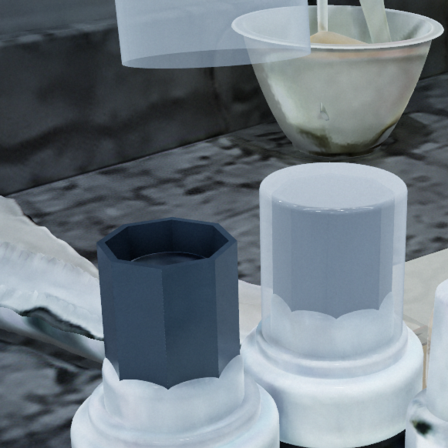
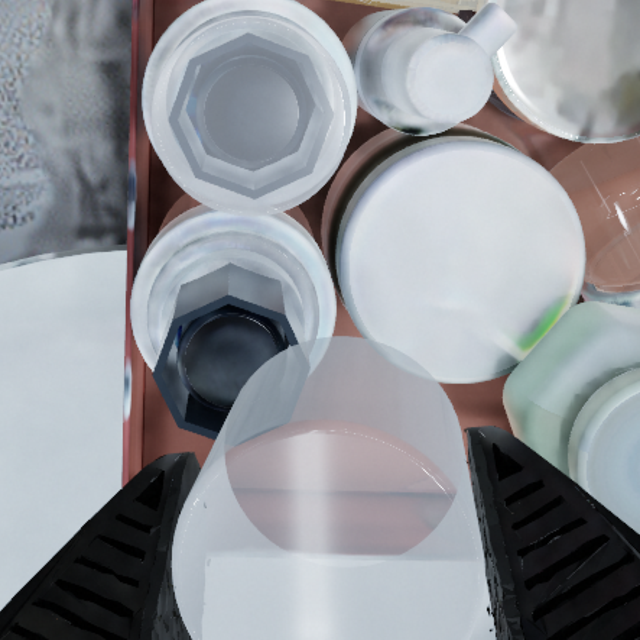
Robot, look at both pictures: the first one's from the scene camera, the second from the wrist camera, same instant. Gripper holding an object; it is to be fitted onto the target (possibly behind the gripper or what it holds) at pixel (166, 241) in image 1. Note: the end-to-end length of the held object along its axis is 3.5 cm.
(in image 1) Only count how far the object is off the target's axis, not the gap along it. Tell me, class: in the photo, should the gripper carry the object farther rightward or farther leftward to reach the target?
It should carry it farther leftward.
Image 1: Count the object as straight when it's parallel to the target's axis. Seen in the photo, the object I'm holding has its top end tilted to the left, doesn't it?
Yes
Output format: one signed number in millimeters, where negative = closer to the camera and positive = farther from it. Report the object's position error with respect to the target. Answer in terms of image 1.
-11.0
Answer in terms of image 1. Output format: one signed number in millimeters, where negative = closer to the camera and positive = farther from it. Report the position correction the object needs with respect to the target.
11.0
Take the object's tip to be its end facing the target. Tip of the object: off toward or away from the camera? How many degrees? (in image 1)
Toward, 8°
